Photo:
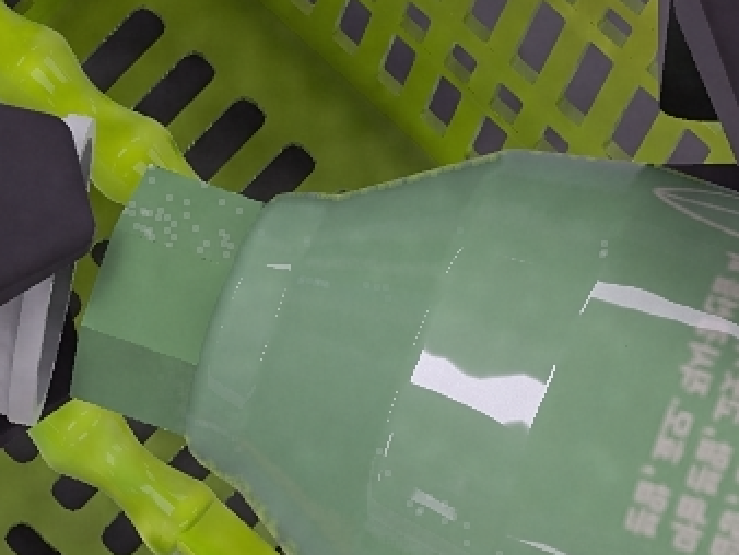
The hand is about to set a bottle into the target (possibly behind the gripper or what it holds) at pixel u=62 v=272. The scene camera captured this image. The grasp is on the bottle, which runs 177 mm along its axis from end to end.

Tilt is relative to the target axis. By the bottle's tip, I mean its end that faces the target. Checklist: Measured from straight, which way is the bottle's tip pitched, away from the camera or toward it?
The tip is pitched 7.7° away from the camera.
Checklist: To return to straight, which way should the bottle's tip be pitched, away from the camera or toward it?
The tip should be pitched 7.7° toward the camera.
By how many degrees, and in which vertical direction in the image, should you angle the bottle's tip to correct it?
7.9° down
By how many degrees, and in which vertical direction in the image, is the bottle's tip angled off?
7.9° up
